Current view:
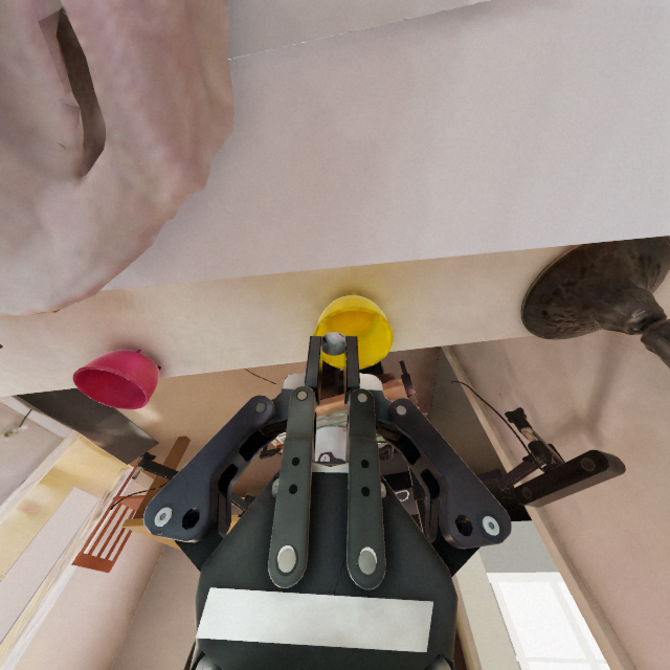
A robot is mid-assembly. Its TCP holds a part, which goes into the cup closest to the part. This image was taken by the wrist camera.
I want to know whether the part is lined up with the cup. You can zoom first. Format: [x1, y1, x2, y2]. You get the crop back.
[240, 230, 440, 430]
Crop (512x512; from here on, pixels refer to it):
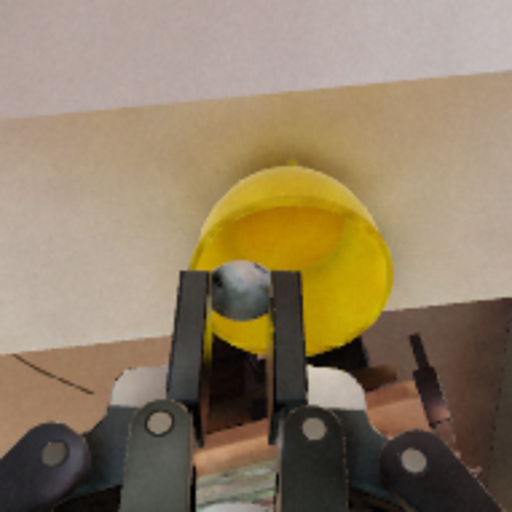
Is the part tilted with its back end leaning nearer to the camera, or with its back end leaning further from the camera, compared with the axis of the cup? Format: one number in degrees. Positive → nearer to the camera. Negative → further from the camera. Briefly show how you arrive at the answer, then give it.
Leading end at (241, 282)
10 mm back along its center line: (241, 310)
If it were straight, that would be at (241, 308)
The difference has a component of 1.9 px further from the camera
At about 3.02 px/mm, that's 1.9 / 3.02 = 0.6 mm
Its back end leans asin(0.6 / 10) = 3° that way, so its leading end points nearer to the camera
Answer: -3
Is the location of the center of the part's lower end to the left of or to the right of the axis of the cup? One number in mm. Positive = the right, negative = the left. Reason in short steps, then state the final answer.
Leading end at (241, 282), cup at (290, 286)
Gap along the axis ≈ 12.0 mm
Pushed straight in, it lands at (242, 254)
Its miss has a component of 46.6 px to the left
Scale that way ≈ 3.58 px/mm
Offset = 46.6 / 3.58 = 13.0 mm
Answer: -13.0
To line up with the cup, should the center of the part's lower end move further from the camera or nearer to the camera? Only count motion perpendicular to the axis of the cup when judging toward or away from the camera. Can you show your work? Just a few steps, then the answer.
Leading end at (241, 282), cup at (290, 286)
Gap along the axis ≈ 12.0 mm
Pushed straight in, it lands at (242, 254)
Its miss has a component of 33.3 px nearer to the camera
Scale that way ≈ 2.79 px/mm
Offset = 33.3 / 2.79 = 11.9 mm
Answer: Further
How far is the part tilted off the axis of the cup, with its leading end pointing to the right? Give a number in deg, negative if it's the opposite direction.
+1
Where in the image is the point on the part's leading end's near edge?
(240, 256)
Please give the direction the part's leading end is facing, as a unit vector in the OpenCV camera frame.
[0.02, -0.67, 0.74]
